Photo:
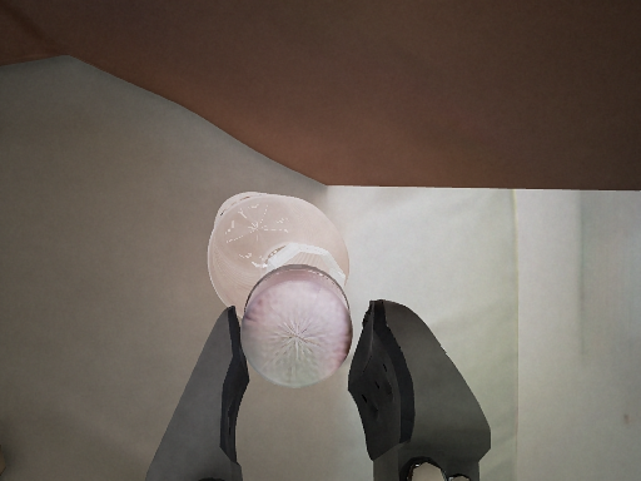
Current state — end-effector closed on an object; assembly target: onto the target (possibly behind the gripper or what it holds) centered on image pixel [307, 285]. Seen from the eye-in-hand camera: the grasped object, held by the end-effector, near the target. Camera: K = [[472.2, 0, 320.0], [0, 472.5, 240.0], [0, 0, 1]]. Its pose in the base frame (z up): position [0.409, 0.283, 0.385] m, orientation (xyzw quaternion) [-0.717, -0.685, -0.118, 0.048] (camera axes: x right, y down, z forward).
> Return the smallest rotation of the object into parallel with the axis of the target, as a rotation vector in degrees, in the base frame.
[-9, 0, 0]
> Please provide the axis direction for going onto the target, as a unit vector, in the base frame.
[0.00, 0.00, -1.00]
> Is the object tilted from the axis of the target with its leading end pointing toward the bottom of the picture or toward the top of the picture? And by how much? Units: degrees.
Up, 1 degree
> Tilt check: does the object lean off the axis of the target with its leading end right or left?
Right
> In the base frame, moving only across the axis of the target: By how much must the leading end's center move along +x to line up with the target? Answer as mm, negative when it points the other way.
-7.0
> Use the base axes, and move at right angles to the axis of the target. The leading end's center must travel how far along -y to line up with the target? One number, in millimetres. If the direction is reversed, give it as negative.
-6.2
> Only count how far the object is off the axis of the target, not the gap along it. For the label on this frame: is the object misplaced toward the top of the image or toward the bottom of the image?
Bottom
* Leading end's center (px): [297, 315]
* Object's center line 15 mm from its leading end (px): [298, 329]
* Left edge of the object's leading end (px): [244, 316]
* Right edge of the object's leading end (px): [349, 315]
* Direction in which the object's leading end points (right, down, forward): [-0.07, -0.11, 0.99]
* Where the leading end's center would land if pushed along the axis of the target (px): [291, 307]
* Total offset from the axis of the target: 9.4 mm
